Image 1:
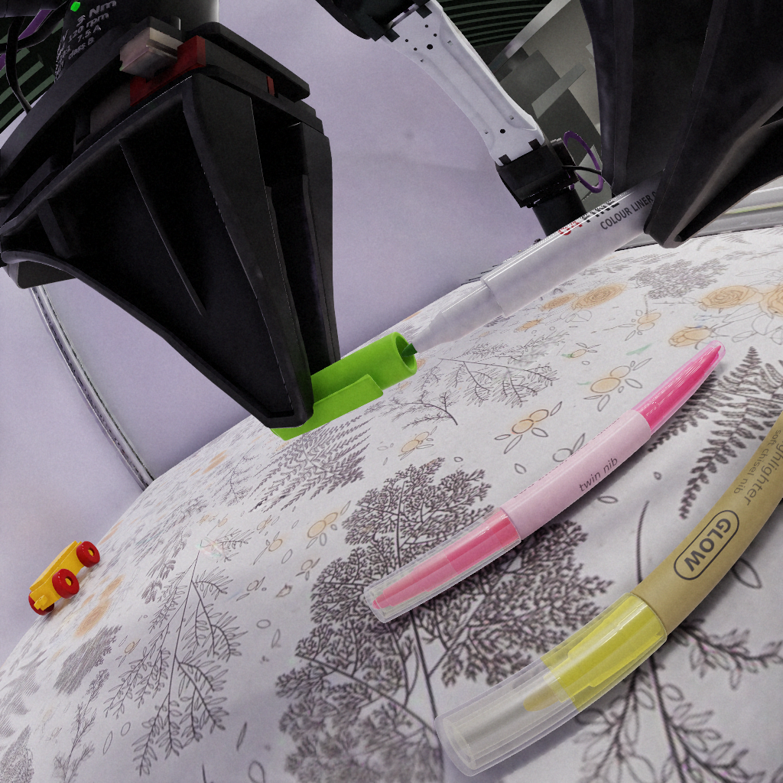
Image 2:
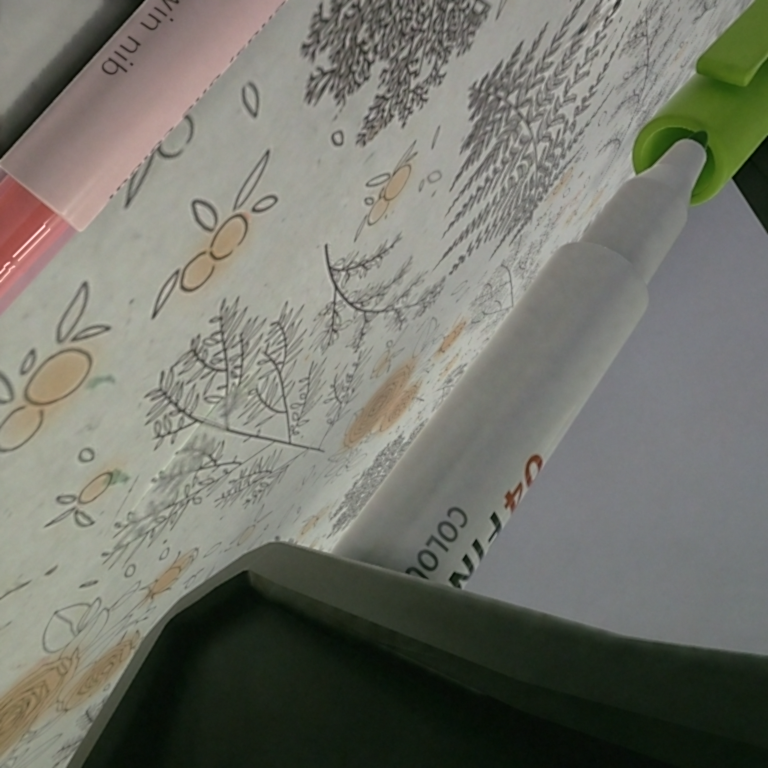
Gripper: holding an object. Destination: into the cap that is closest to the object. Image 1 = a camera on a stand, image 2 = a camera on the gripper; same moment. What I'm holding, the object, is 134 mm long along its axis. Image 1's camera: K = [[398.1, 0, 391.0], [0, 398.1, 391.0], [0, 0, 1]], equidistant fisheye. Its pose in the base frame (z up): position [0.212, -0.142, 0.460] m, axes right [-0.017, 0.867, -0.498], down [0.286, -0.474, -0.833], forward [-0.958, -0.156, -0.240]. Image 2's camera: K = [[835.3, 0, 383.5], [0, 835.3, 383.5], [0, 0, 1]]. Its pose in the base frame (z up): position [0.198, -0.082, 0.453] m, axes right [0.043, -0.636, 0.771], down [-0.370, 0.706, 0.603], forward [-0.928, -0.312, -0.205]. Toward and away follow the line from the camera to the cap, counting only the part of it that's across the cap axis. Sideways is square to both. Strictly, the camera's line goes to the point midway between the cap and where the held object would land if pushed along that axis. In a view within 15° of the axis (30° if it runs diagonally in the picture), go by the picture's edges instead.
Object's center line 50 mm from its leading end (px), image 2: x=449, y=496
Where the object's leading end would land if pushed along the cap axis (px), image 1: x=399, y=357
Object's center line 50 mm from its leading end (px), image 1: x=589, y=238
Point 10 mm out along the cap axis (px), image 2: x=637, y=206
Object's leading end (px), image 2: x=704, y=132
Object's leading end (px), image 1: x=401, y=355
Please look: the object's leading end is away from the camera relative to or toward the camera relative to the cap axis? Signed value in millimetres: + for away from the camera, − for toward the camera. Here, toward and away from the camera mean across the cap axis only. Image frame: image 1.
-5.3
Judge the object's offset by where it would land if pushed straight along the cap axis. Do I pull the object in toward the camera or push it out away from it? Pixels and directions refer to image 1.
Push it out away from the camera, 5.3 mm.
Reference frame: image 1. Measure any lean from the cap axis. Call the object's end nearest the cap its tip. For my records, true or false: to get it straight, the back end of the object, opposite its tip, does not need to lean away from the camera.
True
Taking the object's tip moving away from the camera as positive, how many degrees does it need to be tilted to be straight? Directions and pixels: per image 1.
9°
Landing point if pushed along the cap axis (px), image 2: x=707, y=129
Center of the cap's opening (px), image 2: x=677, y=162
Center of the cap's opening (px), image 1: x=405, y=352
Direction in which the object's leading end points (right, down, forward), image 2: [0.57, -0.72, 0.38]
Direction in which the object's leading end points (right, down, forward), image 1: [-0.83, 0.51, 0.23]
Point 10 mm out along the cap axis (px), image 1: x=442, y=334
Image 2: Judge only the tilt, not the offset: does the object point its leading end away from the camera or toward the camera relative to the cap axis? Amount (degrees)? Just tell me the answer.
Toward, 9 deg
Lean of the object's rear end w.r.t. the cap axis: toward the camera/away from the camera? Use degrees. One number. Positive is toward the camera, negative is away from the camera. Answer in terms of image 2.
-9
